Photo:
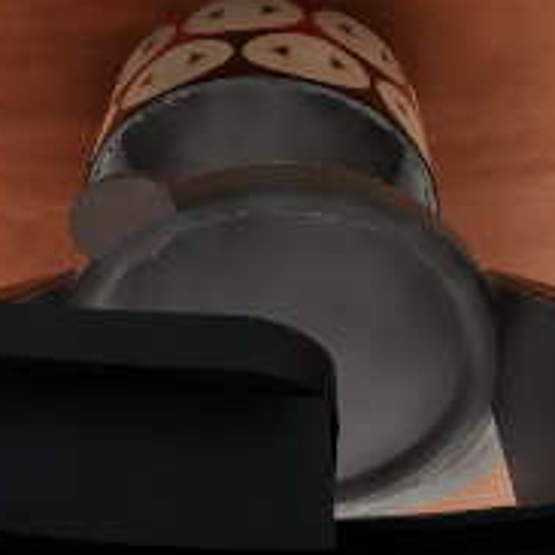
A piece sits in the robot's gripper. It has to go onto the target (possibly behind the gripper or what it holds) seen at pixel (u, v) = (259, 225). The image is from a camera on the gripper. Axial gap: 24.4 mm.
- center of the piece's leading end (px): (281, 342)
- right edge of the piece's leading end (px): (491, 340)
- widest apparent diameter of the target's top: 357 px
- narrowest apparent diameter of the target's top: 270 px
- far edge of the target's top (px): (257, 346)
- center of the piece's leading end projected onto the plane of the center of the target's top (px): (282, 246)
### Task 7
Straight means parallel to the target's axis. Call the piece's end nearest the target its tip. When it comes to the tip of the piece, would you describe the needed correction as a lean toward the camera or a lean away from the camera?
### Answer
Toward
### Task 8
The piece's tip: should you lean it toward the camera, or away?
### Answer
toward
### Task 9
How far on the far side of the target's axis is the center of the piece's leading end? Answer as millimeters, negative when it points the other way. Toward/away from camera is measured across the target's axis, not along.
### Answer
4.9
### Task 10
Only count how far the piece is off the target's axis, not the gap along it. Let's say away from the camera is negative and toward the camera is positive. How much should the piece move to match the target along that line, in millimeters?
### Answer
+4.9 mm
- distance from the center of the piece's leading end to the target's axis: 6.3 mm
